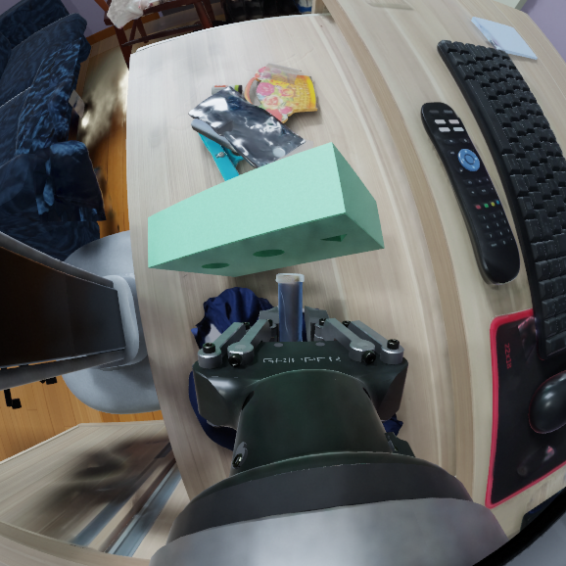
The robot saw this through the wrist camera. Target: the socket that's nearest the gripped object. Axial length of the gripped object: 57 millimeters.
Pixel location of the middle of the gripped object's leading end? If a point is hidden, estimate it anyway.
(289, 274)
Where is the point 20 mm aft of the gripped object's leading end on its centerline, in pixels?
(289, 301)
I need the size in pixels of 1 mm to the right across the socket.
1.4
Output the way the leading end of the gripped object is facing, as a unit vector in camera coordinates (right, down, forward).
[0.01, -0.99, -0.11]
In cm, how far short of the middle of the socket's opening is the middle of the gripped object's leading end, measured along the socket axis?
1.6 cm
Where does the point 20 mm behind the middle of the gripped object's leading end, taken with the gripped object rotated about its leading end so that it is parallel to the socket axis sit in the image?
(292, 301)
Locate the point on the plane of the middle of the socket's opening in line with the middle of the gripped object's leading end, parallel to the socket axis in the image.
(287, 252)
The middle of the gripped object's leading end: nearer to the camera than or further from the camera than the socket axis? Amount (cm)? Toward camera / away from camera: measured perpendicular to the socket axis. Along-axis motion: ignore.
Hard to tell from this view: probably between 0.8 cm nearer and 0.7 cm further. I'd look again from closer, or from another side.
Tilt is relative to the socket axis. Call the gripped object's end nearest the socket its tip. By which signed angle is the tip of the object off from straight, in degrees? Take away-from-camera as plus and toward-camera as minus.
-12.1°
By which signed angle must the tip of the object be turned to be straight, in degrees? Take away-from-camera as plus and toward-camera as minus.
+12.1°
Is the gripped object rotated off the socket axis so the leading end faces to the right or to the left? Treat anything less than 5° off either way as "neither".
Right
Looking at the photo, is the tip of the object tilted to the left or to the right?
To the right.
